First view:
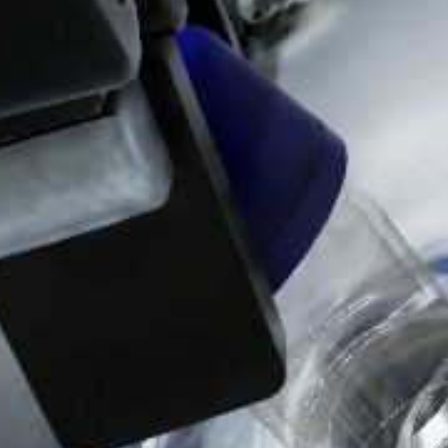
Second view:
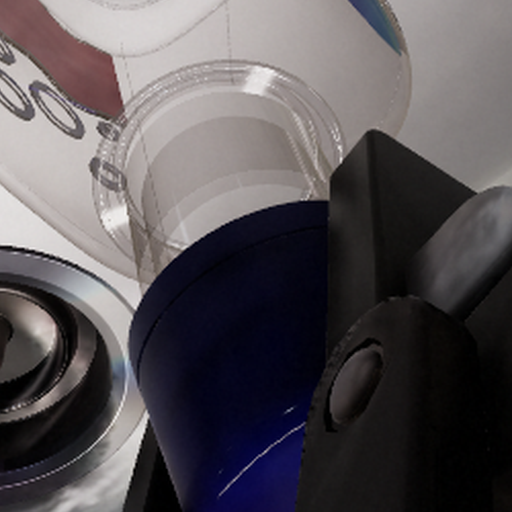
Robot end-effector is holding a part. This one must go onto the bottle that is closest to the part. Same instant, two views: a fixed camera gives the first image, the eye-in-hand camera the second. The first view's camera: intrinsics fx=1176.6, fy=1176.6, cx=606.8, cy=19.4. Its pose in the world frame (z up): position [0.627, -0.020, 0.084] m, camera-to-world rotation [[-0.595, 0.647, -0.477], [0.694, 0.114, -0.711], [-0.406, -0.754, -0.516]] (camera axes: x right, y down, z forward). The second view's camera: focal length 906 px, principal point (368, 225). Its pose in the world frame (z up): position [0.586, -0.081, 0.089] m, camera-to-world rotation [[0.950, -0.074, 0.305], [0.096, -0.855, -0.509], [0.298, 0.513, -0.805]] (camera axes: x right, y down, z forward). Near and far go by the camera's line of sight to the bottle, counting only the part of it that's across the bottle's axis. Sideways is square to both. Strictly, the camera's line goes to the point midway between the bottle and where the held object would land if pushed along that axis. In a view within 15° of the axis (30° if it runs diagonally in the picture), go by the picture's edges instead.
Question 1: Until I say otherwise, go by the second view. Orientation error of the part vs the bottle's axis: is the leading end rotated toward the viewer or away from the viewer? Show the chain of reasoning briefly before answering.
If it were straight, the part would be seen about 39° from end-on
It's seen about 53° from end-on
Its rear end leans 53 - 39 = 14° away from the viewer, so its leading end points toward the viewer
So: Toward
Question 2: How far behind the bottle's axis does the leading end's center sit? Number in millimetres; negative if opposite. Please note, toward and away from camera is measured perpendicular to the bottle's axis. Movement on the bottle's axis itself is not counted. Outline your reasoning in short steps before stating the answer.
The second view: leading end at (273, 310), bottle at (258, 271)
The first view: leading end at (247, 245), bottle at (283, 270)
Let g be the gap along the axis, d the offset away from the second view's camera, and s the offset to the right in the second view
s ≈ 0.1 mm
In the second view it looks 4.4 mm out along the axis: 0.59 g + 0.81 d = 4.4
In the first view it looks 4.7 mm out along the axis: 0.85 g + 0.46 d - 0.26 s = 4.7
Solving: g = 4.3 mm, d = 2.3 mm
So: 2.3
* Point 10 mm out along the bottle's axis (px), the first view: (233, 210)
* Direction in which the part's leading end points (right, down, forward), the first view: [0.62, 0.65, 0.43]
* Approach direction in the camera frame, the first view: [0.41, 0.75, 0.52]
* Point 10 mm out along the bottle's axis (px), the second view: (278, 327)
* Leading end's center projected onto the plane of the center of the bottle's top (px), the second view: (265, 287)
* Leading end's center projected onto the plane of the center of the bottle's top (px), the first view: (269, 270)
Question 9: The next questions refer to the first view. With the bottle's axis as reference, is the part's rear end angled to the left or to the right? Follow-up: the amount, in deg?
Left, 11 degrees
